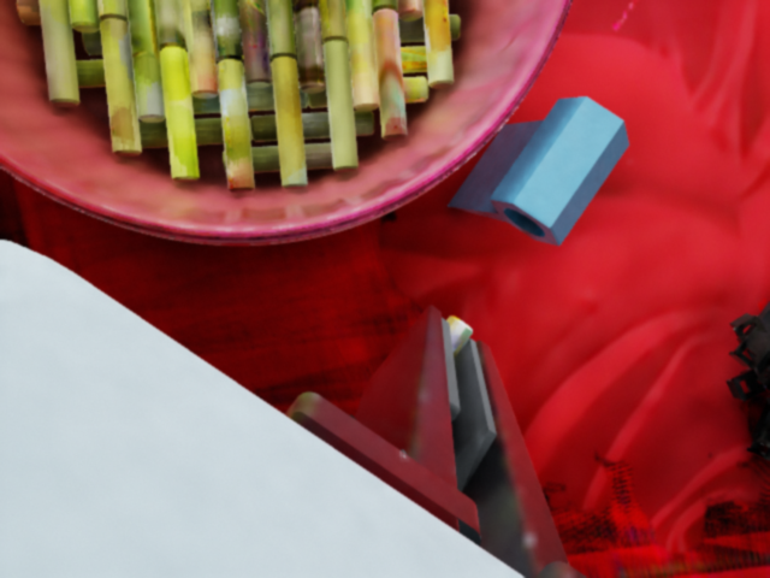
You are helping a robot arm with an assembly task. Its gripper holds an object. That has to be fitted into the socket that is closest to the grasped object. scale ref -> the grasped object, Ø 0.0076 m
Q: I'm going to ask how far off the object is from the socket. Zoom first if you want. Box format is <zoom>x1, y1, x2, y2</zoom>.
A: <zoom>360, 150, 590, 380</zoom>
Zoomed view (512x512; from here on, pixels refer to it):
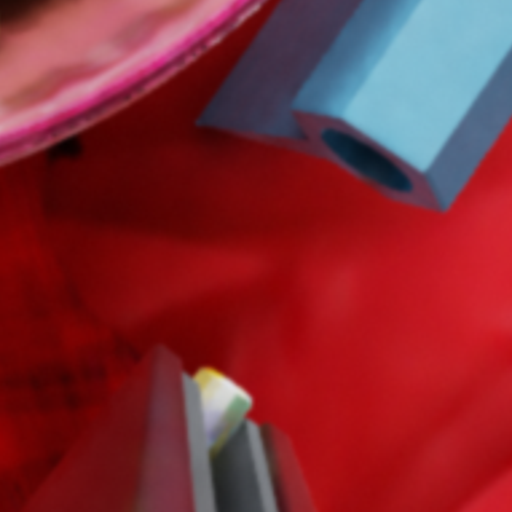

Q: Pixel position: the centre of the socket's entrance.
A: (366, 160)

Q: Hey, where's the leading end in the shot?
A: (229, 382)

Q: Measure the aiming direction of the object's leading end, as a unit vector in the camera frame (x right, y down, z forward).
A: [0.58, -0.81, 0.02]

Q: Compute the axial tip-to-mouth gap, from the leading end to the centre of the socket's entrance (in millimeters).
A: 30.8 mm

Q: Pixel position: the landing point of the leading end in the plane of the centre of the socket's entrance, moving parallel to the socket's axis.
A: (374, 172)

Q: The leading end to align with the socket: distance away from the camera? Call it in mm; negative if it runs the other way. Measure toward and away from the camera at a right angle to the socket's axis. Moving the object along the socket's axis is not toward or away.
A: -2.7
